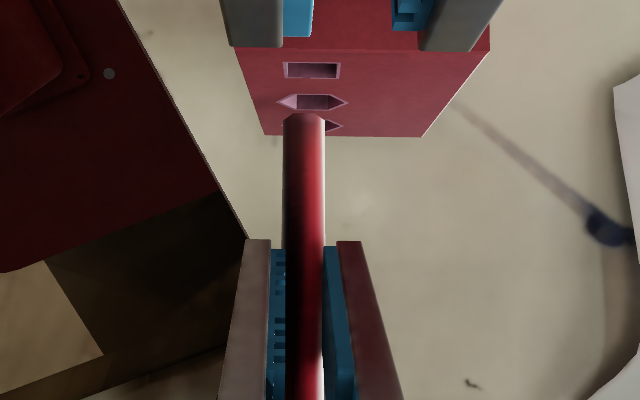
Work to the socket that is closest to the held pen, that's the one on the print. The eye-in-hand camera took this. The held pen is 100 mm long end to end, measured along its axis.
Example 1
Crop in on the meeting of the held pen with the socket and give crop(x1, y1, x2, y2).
crop(210, 70, 400, 260)
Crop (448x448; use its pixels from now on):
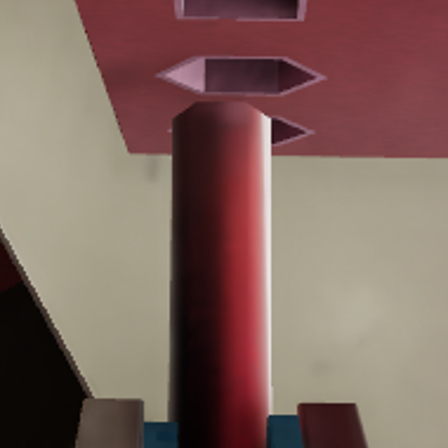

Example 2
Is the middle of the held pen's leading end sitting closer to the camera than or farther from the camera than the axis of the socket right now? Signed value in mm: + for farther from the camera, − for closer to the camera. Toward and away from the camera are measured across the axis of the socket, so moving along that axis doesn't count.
-0.1

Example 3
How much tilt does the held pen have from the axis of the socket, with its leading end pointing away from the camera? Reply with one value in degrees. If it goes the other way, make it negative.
+10

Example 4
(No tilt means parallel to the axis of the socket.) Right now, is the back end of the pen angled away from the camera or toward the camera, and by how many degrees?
Toward the camera, 10 degrees

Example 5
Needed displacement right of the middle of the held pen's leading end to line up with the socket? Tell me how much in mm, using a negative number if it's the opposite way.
+2.0

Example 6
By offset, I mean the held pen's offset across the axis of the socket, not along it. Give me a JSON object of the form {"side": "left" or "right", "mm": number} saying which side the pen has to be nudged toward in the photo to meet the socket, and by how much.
{"side": "right", "mm": 2.0}

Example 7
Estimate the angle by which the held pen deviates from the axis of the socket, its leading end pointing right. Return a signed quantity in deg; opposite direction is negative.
-1

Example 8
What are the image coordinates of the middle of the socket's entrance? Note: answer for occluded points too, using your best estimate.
[240, 76]

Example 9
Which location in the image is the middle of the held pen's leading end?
[221, 101]

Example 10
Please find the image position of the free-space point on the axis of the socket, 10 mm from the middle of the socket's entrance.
[239, 169]

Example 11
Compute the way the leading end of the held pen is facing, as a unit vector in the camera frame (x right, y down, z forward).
[0.00, -0.96, 0.28]

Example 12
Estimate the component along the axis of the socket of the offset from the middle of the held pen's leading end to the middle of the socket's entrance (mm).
2.8

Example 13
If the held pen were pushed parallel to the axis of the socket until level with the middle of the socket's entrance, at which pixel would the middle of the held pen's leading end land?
[221, 76]
